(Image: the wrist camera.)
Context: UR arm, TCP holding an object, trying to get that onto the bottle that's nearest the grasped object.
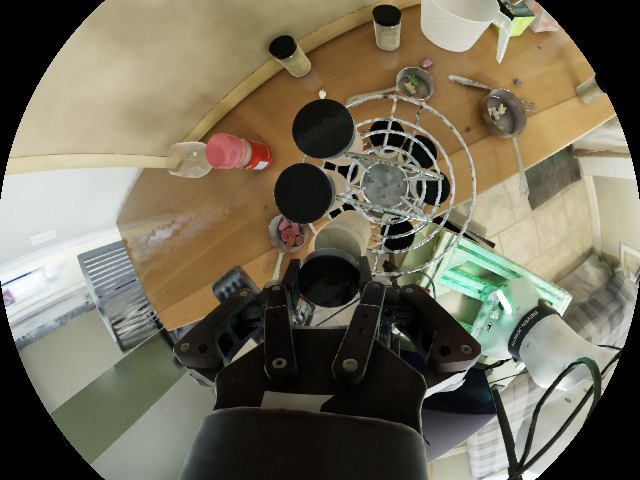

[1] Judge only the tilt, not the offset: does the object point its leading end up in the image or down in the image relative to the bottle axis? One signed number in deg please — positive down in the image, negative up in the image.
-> -9
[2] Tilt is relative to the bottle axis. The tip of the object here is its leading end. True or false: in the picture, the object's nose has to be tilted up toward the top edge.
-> False
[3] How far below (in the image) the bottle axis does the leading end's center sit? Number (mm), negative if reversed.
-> 15
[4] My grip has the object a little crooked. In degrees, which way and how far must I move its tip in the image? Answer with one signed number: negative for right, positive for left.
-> -10°
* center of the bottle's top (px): (337, 249)
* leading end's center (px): (329, 274)
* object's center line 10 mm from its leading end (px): (328, 282)
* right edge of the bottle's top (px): (361, 251)
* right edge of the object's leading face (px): (360, 274)
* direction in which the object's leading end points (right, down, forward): [0.09, -0.40, 0.91]
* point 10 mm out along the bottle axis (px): (335, 253)
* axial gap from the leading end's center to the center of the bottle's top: 17 mm
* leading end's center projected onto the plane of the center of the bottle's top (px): (334, 266)
